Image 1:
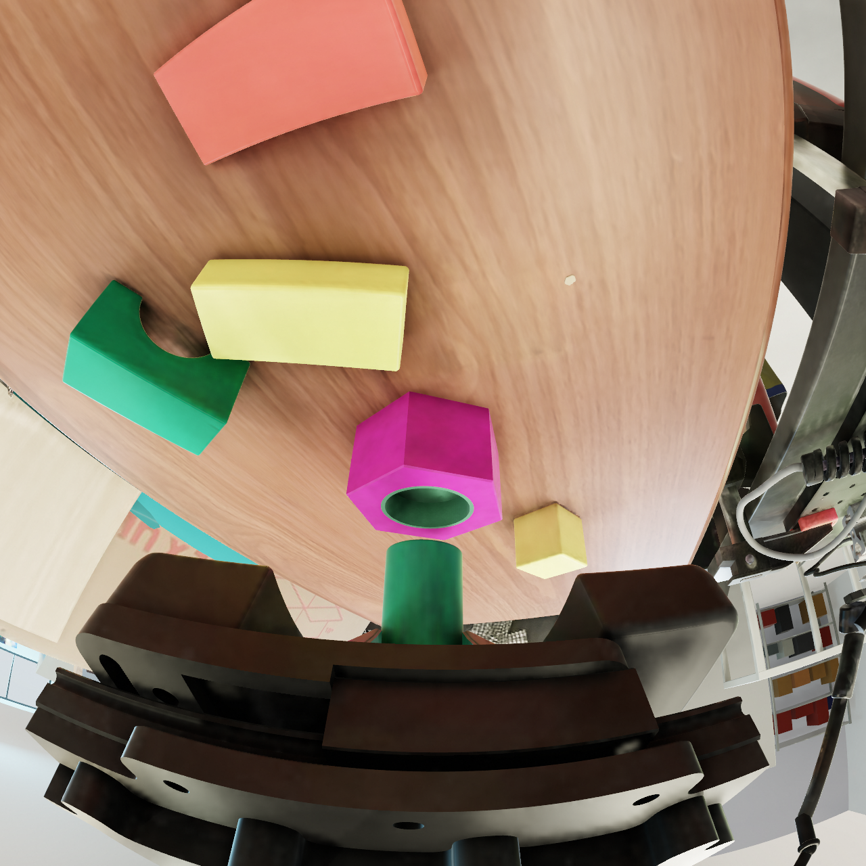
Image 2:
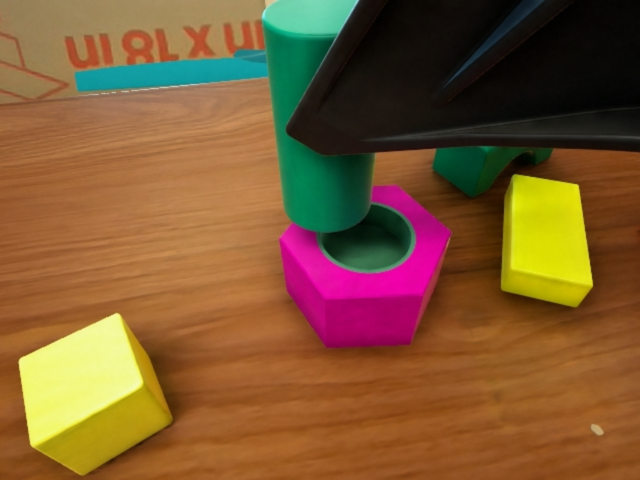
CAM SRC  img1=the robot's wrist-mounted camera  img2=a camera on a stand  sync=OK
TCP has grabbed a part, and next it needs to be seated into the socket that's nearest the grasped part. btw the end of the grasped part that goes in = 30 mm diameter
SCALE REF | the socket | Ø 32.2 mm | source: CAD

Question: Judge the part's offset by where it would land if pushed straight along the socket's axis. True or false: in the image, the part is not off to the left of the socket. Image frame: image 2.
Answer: False
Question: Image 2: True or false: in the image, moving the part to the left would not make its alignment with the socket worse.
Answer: False
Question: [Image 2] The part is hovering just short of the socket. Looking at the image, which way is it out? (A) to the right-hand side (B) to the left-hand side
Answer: B
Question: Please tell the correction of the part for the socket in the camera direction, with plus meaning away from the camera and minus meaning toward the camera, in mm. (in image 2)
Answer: -3.0 mm
